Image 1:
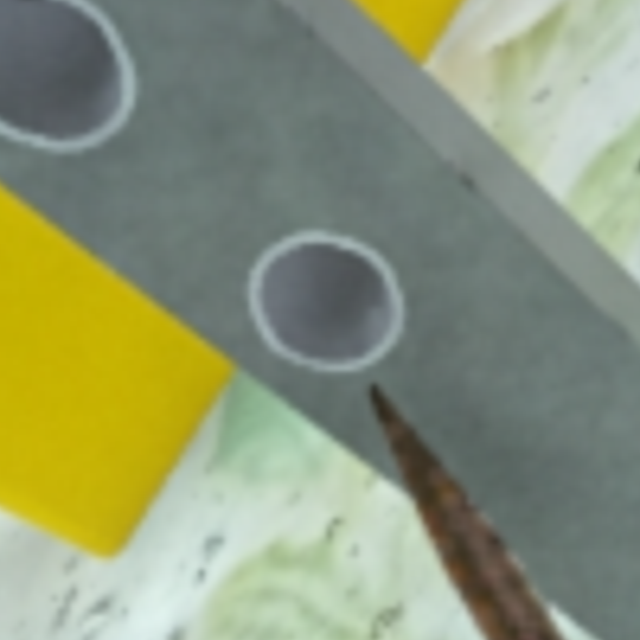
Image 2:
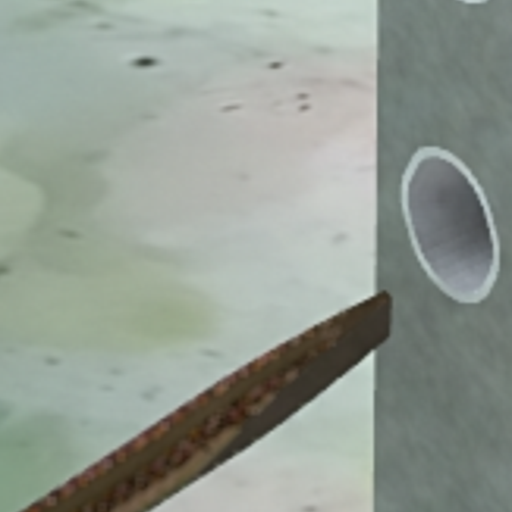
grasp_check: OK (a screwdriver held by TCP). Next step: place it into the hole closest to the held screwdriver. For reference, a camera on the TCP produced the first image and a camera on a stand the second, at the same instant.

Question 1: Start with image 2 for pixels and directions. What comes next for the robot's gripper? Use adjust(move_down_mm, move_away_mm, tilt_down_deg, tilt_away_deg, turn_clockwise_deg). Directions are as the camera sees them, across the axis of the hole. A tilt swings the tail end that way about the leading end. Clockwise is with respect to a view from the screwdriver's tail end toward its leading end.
adjust(-4.2, -7.2, -9, -8, 0)

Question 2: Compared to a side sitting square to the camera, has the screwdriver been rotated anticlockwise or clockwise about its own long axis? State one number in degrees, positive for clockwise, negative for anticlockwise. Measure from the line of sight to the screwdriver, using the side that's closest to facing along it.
-29

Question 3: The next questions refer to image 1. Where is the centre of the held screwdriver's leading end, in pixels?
[385, 406]

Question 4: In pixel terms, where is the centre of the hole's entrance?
[327, 303]

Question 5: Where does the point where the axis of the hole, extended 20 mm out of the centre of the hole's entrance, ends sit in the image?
[377, 421]

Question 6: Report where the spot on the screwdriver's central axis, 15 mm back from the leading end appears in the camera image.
[453, 519]

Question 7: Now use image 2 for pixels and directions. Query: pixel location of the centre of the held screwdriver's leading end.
[387, 313]

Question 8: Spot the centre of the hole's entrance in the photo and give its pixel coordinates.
[450, 225]

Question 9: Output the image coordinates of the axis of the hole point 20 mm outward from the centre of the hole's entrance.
[234, 317]

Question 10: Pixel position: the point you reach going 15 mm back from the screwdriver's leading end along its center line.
[230, 416]

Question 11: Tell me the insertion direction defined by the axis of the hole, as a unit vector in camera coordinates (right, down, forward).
[0.74, -0.34, 0.58]

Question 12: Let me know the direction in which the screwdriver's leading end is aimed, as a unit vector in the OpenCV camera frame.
[0.74, -0.51, 0.44]

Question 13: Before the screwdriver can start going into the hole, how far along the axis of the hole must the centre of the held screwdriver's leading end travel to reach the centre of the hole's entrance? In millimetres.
3.6 mm

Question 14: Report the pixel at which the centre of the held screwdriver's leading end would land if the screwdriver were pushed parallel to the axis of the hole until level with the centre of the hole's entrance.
[425, 296]

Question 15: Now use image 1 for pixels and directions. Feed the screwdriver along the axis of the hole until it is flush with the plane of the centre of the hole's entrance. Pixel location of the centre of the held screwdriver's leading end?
[376, 385]

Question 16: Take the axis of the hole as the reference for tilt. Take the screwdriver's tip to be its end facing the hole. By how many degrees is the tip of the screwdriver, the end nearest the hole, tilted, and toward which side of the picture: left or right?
5° to the left

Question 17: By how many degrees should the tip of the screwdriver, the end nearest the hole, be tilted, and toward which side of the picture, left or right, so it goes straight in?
5° to the right
